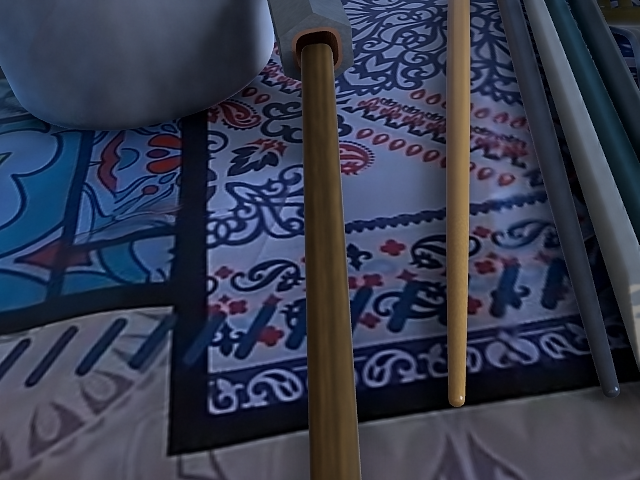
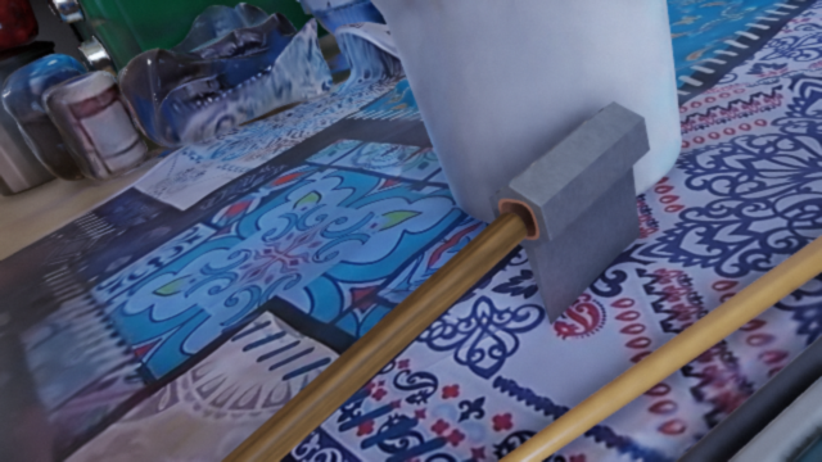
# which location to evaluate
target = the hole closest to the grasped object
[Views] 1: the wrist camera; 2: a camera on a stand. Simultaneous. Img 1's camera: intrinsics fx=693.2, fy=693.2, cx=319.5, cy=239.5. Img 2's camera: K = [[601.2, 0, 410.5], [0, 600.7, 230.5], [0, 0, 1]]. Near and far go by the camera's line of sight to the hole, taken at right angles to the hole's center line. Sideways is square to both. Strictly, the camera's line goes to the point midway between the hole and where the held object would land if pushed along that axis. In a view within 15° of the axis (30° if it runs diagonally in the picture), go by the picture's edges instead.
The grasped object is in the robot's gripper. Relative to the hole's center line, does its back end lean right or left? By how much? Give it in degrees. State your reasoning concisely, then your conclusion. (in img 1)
Leading end at [317, 55]
50 mm back along its center line: [324, 217]
If it were straight, that would be at [358, 186]
The difference has a component of 42.5 px left
At about 5.71 px/mm, that's 42.5 / 5.71 = 7.4 mm
Its back end leans asin(7.4 / 50) = 9° that way, so its leading end points right
Answer: 9 deg left
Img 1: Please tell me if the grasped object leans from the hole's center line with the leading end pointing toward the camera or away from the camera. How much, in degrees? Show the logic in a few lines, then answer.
Leading end at [317, 55]
50 mm back along its center line: [324, 217]
If it were straight, that would be at [358, 186]
The difference has a component of 21.6 px away from the camera
At about 4.43 px/mm, that's 21.6 / 4.43 = 4.9 mm
Its back end leans asin(4.9 / 50) = 6° that way, so its leading end points toward the camera
Answer: 6 deg toward
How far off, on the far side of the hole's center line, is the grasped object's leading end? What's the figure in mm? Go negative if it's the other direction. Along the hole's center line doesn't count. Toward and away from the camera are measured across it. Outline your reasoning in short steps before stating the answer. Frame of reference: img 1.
Img 1: leading end at [317, 55], hole at [317, 51]
Img 2: leading end at [516, 222], hole at [518, 219]
Let g be the gap along the axis, d the offset away from img 1's camera, and s the offset to the right in img 1
s ≈ -0.3 mm
In img 1 it looks 0.7 mm out along the axis: 0.45 g + 0.89 d = 0.7
In img 2 it looks 0.8 mm out along the axis: 0.8 g + 0.27 d - 0.53 s = 0.8
Solving: g = 0.6 mm, d = 0.5 mm
Answer: +0.5
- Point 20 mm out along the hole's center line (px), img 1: [331, 95]
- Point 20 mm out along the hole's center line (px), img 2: [463, 266]
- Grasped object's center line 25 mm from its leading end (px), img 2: [442, 288]
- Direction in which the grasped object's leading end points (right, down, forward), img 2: [0.73, -0.61, 0.31]
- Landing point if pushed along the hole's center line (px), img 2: [518, 221]
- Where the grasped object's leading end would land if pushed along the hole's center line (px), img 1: [316, 54]
